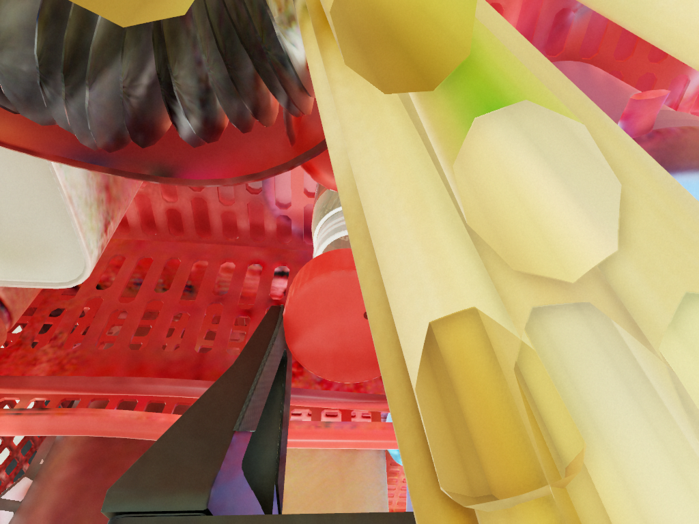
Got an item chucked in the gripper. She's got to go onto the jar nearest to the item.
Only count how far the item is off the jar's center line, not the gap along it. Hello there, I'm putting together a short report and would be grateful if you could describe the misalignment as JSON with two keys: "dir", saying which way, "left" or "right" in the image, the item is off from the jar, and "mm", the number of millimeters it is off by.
{"dir": "left", "mm": 3.5}
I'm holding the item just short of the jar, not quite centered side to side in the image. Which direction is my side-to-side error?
Leftward.
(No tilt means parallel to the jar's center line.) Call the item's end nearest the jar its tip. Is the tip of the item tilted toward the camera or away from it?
away
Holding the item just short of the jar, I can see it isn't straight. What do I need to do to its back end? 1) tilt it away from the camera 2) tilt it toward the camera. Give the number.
1
